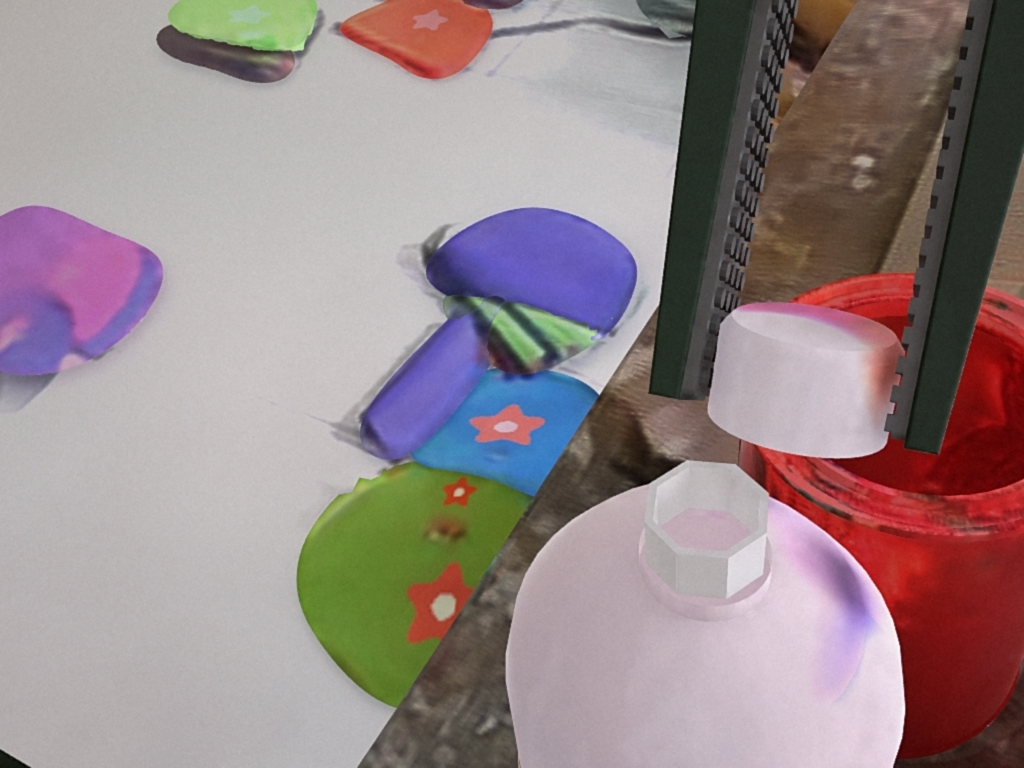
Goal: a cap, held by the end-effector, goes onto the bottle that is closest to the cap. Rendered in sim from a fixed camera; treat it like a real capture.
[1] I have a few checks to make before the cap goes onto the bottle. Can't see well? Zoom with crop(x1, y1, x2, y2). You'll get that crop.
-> crop(450, 140, 1000, 690)
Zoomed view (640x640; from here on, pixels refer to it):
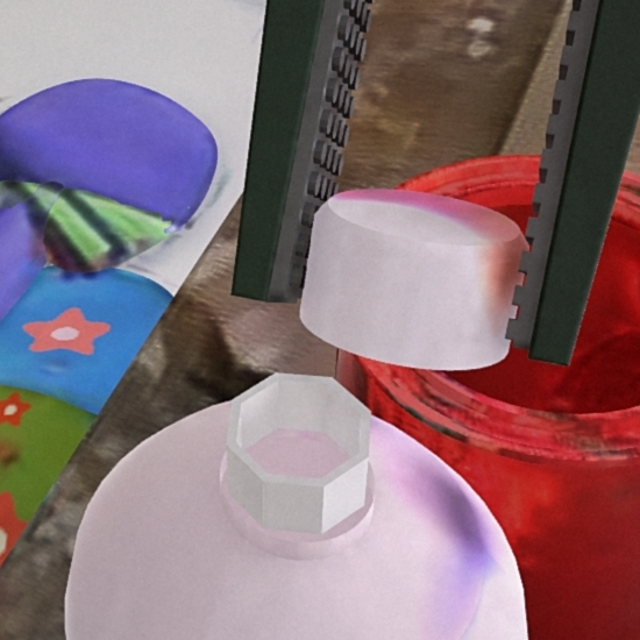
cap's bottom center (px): (402, 328)
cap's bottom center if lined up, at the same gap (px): (302, 306)
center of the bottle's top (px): (298, 427)
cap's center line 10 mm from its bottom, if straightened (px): (408, 276)
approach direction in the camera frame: [0.10, 0.70, 0.71]
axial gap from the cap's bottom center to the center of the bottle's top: 27 mm
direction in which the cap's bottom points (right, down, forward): [-0.07, 0.94, 0.34]
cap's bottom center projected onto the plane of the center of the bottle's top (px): (388, 450)
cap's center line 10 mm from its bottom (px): (414, 258)
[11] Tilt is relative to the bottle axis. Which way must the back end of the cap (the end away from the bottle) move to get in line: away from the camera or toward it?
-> Toward it
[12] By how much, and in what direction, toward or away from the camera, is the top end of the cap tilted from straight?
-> 27° away from the camera
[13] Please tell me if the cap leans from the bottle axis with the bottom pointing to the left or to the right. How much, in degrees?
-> 4° left
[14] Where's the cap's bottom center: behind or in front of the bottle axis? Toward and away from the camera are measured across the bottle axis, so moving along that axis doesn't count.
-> in front
